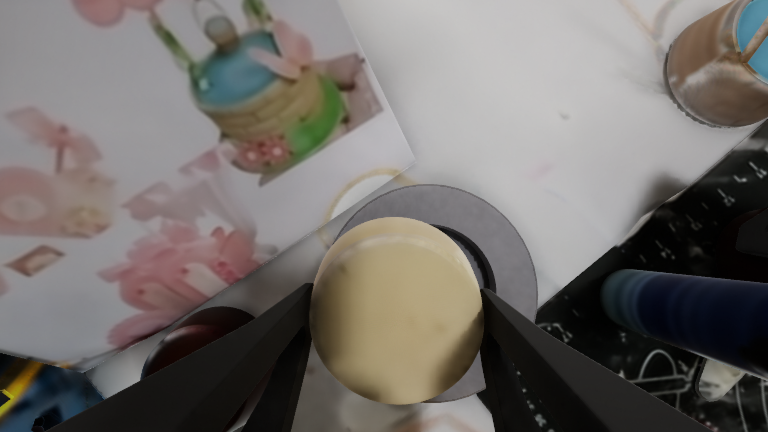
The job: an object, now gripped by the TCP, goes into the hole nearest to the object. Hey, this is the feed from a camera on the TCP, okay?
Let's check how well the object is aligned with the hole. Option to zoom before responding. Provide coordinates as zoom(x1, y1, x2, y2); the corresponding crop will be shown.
zoom(270, 52, 650, 432)
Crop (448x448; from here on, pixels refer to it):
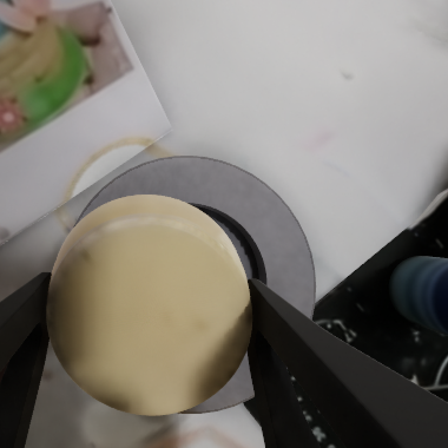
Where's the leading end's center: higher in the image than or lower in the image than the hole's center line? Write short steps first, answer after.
Leading end at (147, 288), hole at (187, 280)
Gap along the axis ≈ 34.2 mm
Pushed straight in, it lands at (147, 277)
Its miss has a component of 2.8 px toward the top of the picture
Scale that way ≈ 2.36 px/mm
Offset = 2.8 / 2.36 = 1.2 mm
=> Higher
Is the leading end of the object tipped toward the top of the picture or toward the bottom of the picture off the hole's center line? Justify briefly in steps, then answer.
Leading end at (147, 288)
20 mm back along its center line: (147, 309)
If it were straight, that would be at (147, 298)
The difference has a component of 11.3 px toward the bottom of the picture
At about 3.54 px/mm, that's 11.3 / 3.54 = 3.2 mm
Its rear end leans asin(3.2 / 20) = 9° that way, so its leading end points toward the top of the picture
=> Up
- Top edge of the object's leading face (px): (147, 192)
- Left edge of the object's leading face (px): (52, 288)
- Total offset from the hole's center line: 16.9 mm
